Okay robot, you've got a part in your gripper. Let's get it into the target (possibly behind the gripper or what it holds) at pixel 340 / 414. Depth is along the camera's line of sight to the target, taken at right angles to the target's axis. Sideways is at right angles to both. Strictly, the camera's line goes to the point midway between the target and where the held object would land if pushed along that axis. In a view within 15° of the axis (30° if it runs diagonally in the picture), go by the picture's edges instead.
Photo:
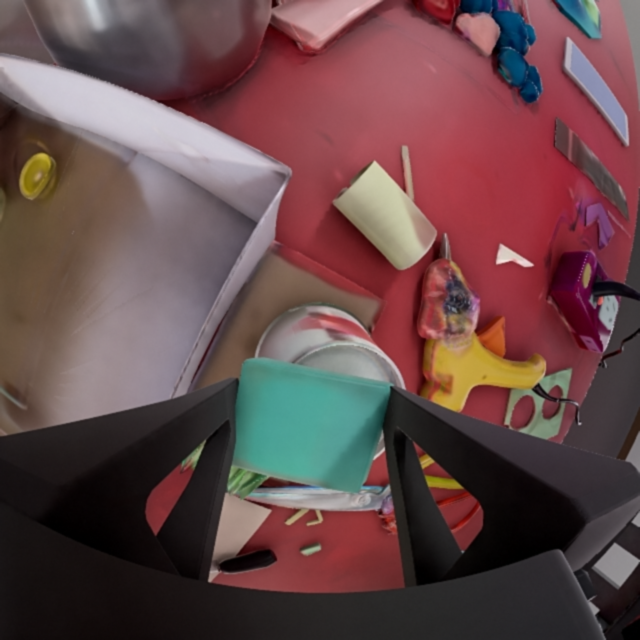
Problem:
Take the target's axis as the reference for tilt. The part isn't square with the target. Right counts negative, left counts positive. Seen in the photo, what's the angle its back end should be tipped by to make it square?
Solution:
-8.2°
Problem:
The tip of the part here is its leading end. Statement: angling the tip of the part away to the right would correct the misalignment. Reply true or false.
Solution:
false
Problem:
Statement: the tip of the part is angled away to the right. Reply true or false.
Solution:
true
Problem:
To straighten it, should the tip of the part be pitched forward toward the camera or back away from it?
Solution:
The tip should be pitched forward toward the camera.
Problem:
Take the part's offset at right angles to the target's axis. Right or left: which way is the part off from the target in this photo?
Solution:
It's off to the left.
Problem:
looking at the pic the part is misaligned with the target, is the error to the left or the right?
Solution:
to the left
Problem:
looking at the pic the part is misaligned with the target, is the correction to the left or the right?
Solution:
to the right
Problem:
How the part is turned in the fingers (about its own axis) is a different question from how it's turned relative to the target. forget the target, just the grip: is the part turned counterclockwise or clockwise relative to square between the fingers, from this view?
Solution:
clockwise
